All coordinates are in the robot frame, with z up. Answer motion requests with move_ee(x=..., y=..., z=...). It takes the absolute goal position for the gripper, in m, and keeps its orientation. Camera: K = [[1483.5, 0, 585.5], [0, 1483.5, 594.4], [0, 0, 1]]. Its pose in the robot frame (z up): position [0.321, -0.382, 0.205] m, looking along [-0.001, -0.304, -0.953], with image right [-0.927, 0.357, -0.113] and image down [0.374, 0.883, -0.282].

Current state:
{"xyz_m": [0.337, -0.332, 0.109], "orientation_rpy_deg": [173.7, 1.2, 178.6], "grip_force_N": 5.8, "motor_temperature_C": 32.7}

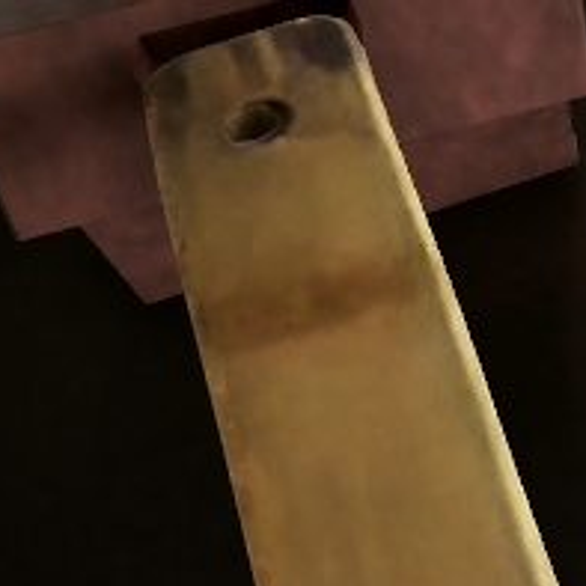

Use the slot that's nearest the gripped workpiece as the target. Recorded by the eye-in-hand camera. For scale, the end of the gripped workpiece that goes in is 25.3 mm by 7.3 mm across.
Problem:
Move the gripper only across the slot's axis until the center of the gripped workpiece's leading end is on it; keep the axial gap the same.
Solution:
move_ee(x=0.337, y=-0.332, z=0.109)
